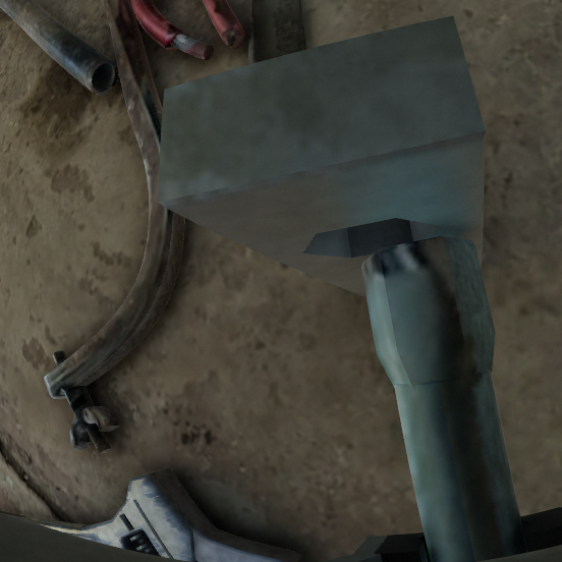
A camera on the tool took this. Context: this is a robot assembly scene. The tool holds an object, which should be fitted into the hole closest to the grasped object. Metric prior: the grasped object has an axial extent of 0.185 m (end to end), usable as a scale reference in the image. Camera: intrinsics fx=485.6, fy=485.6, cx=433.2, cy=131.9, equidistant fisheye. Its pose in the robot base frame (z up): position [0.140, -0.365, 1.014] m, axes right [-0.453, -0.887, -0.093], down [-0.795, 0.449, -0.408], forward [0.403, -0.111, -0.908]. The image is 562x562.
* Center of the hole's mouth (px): (370, 240)
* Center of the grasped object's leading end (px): (416, 251)
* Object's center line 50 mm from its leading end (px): (456, 460)
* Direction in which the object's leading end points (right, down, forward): [-0.18, -0.89, 0.42]
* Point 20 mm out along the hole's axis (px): (386, 332)
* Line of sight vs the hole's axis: 76°
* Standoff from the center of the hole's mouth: 1.9 mm
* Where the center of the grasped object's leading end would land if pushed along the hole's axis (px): (415, 243)

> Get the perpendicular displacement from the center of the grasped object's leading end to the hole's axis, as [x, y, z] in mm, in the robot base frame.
[2.2, 7.9, 11.7]

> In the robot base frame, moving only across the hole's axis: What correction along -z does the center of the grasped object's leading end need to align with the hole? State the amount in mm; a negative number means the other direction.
-11.7

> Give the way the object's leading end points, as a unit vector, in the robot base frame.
[0.96, -0.29, -0.01]

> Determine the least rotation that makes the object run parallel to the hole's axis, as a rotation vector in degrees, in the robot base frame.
[0, 0, 1]

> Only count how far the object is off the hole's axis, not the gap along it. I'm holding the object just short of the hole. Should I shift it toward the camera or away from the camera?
I should shift it toward the camera.

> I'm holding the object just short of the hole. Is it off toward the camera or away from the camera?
It's off away from the camera.

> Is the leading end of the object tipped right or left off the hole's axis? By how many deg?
Right, 1°

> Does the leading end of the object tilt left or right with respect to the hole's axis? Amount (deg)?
Right, 1°
